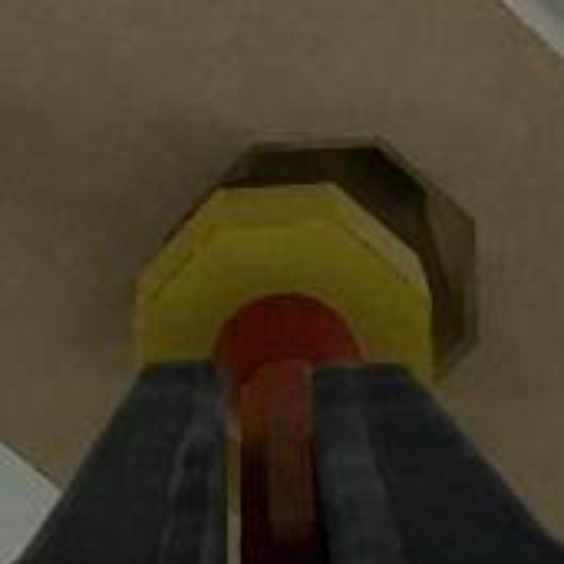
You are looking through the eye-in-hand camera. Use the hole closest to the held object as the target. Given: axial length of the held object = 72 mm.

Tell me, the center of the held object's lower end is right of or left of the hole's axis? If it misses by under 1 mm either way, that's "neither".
left
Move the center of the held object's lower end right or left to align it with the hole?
right
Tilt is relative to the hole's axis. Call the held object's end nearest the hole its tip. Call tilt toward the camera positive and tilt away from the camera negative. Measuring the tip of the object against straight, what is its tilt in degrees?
-4°
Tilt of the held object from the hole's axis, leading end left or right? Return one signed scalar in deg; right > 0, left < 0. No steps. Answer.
+1
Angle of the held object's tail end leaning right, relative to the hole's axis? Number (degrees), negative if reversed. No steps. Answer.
-1
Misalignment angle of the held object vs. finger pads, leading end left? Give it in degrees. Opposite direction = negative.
0
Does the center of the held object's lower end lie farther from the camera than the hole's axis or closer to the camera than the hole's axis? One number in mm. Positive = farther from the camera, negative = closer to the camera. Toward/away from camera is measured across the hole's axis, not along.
-3.1
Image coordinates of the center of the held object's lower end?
[280, 268]
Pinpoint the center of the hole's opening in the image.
[322, 290]
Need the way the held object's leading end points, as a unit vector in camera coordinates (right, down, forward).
[-0.05, -0.16, 0.99]
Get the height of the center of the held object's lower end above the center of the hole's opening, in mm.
2.3 mm
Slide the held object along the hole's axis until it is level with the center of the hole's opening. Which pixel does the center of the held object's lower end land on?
[279, 260]
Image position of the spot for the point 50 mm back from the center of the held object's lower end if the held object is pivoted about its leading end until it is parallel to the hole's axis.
[306, 507]
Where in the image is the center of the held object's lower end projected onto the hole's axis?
[324, 298]
